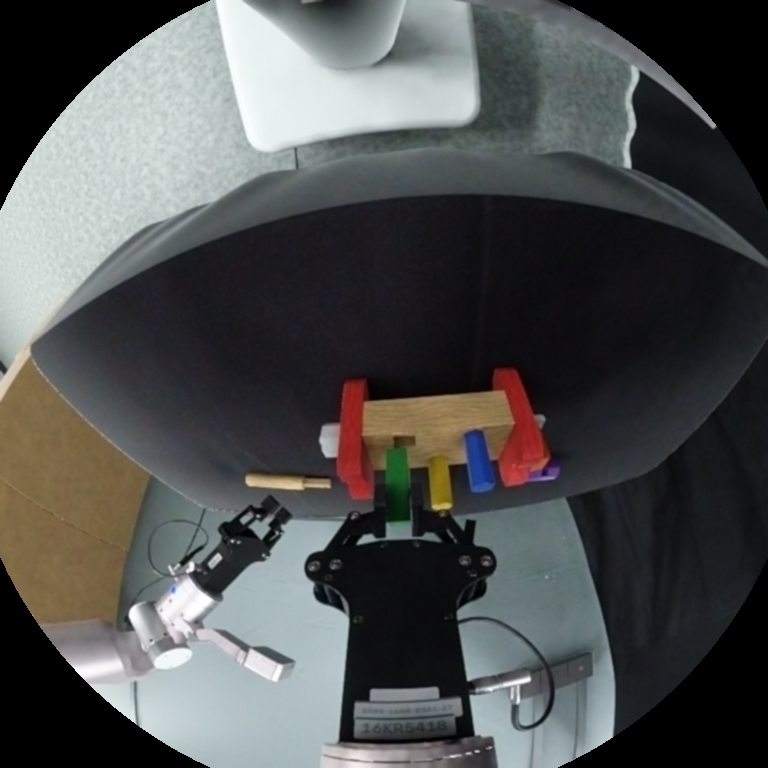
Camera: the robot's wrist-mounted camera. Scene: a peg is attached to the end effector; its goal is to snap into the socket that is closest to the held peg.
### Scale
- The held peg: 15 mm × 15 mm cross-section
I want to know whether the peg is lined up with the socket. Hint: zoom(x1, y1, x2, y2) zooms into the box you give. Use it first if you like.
zoom(340, 410, 450, 520)
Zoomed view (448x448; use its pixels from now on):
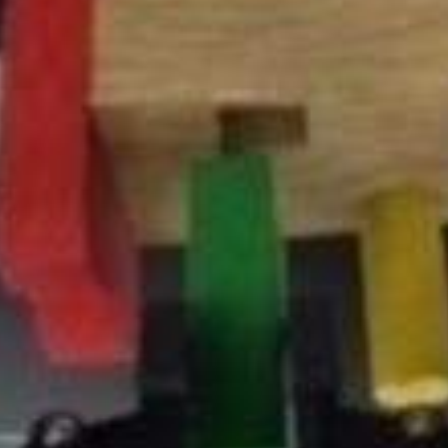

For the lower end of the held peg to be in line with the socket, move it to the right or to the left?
Right

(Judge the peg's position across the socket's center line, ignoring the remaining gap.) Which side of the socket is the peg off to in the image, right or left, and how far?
Left, 5.6 mm

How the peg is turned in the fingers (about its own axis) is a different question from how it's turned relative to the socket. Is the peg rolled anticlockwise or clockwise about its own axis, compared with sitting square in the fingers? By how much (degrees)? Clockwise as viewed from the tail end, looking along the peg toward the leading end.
Anticlockwise, 9 deg

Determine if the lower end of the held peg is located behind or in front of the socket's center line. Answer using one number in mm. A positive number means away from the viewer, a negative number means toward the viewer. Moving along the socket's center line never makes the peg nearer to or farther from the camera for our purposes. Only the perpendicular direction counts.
6.7

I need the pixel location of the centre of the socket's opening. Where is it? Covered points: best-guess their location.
(264, 129)

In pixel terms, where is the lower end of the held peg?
(234, 170)

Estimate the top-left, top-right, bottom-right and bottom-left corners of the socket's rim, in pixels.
(216, 110), (307, 103), (309, 147), (223, 153)

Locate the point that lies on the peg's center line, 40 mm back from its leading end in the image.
(241, 384)

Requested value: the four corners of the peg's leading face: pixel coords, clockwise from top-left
(184, 155), (270, 146), (280, 184), (200, 192)

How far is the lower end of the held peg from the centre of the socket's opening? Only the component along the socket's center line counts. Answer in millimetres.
4.3 mm

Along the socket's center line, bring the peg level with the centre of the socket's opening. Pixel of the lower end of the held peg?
(233, 149)
